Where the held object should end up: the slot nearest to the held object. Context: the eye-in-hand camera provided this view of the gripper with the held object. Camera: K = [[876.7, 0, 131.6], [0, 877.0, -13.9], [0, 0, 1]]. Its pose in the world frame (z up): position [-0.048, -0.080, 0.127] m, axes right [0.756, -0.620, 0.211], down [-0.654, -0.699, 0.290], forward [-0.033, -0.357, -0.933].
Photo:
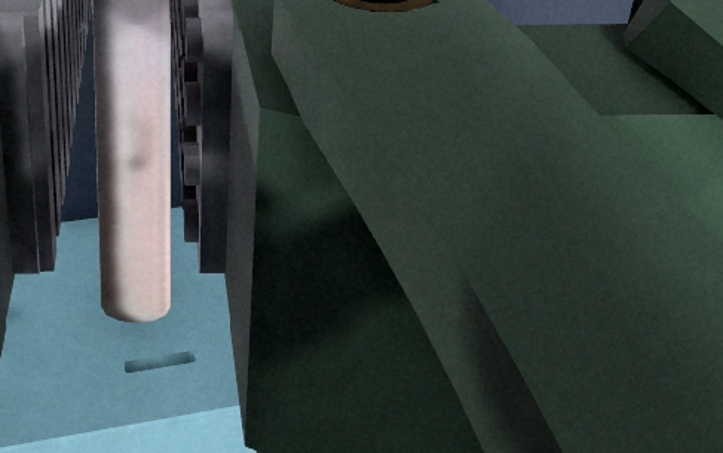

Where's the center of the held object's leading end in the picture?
(135, 321)

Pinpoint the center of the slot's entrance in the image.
(159, 361)

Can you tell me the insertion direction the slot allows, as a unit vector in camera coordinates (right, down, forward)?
[0.01, 0.95, 0.30]

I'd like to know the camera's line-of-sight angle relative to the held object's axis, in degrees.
53 degrees

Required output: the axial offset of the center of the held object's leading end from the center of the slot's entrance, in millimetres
13 mm

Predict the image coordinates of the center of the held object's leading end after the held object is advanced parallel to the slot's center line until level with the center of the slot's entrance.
(136, 385)

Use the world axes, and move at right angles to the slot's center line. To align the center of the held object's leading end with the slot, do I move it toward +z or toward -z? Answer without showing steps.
-z

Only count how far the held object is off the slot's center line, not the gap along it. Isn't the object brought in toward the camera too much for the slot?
Yes

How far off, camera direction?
6 mm too close to the camera.

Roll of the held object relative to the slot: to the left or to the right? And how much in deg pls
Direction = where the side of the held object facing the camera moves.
left, 14 degrees

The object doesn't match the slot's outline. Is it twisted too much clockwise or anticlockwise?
clockwise

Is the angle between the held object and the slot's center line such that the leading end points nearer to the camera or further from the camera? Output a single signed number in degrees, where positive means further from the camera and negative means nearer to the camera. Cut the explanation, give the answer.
-1

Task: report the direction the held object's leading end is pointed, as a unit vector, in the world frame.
[-0.63, -0.78, 0.02]

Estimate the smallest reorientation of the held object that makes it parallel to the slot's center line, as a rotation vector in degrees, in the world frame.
[1, -1, 0]

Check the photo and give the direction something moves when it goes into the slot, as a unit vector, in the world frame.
[-0.63, -0.78, 0.00]

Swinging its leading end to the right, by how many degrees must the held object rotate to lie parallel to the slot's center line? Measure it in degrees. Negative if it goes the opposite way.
0

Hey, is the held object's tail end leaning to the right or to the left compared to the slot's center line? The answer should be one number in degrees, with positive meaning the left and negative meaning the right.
0

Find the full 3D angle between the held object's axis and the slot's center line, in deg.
1 degree
